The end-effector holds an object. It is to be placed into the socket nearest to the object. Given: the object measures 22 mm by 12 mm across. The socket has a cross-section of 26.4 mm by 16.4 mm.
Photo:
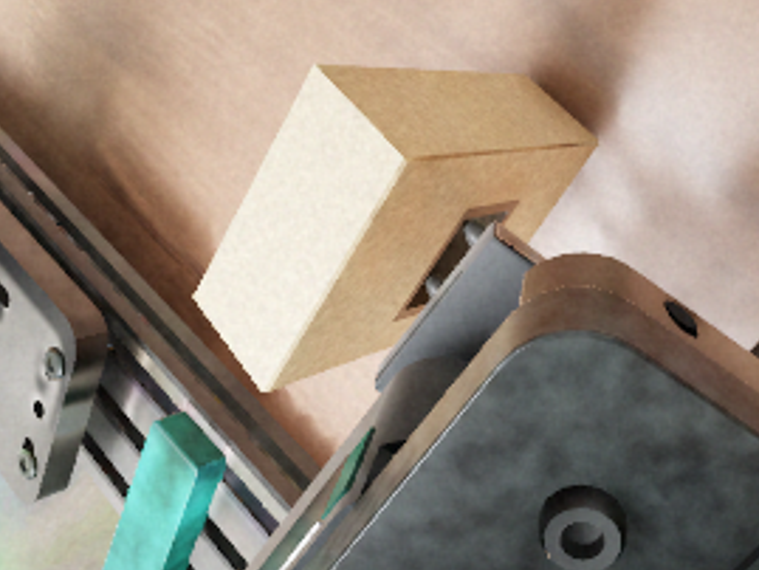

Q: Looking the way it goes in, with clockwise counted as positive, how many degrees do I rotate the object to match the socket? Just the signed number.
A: -6
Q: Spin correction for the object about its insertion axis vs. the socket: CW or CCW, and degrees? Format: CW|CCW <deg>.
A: CCW 6
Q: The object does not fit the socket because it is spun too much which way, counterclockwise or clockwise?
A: clockwise
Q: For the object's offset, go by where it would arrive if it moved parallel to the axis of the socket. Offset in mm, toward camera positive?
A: 9 mm
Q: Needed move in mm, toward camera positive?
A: -9 mm
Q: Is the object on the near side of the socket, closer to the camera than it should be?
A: Yes
